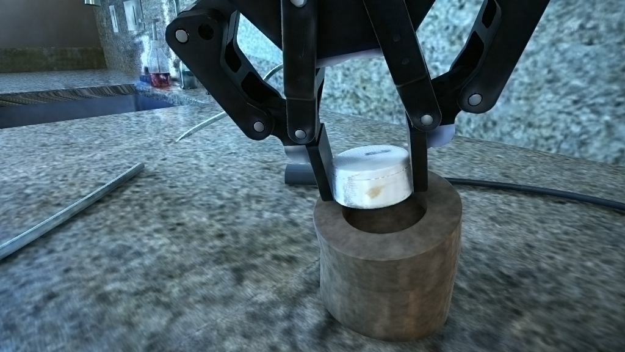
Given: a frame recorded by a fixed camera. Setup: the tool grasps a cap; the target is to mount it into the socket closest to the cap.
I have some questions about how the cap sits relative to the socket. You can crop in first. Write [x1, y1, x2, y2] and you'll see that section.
[300, 100, 480, 280]
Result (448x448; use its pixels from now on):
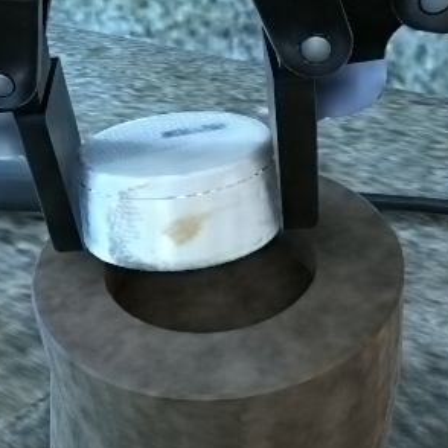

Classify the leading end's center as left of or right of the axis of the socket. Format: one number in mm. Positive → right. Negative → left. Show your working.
Leading end at [180, 226], socket at [207, 258]
Gap along the axis ≈ 4.9 mm
Pushed straight in, it lands at [183, 244]
Its miss has a component of 21.9 px left
Scale that way ≈ 4.84 px/mm
Offset = 21.9 / 4.84 = 4.5 mm
Answer: -4.5

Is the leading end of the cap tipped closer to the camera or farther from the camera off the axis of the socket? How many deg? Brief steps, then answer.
Leading end at [180, 226]
10 mm back along its center line: [175, 182]
If it were straight, that would be at [174, 187]
The difference has a component of 6.2 px farther from the camera
At about 2.77 px/mm, that's 6.2 / 2.77 = 2.2 mm
Its tail end leans asin(2.2 / 10) = 13° that way, so its leading end points closer to the camera
Answer: 13° closer

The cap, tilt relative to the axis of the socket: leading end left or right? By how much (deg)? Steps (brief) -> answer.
Leading end at [180, 226]
10 mm back along its center line: [175, 182]
If it were straight, that would be at [174, 187]
The difference has a component of 1.1 px right
At about 4.95 px/mm, that's 1.1 / 4.95 = 0.2 mm
Its tail end leans asin(0.2 / 10) = 1° that way, so its leading end points left
Answer: 1° left

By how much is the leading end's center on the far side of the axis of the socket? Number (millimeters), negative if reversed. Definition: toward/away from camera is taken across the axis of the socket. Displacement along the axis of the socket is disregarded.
5.6

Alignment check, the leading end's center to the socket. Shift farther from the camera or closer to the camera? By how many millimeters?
5.6 mm closer
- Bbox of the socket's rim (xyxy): [103, 196, 318, 332]
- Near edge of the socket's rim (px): [218, 332]
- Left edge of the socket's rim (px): [103, 270]
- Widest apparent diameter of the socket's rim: 215 px
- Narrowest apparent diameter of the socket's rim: 136 px
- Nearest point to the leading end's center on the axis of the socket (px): [204, 239]
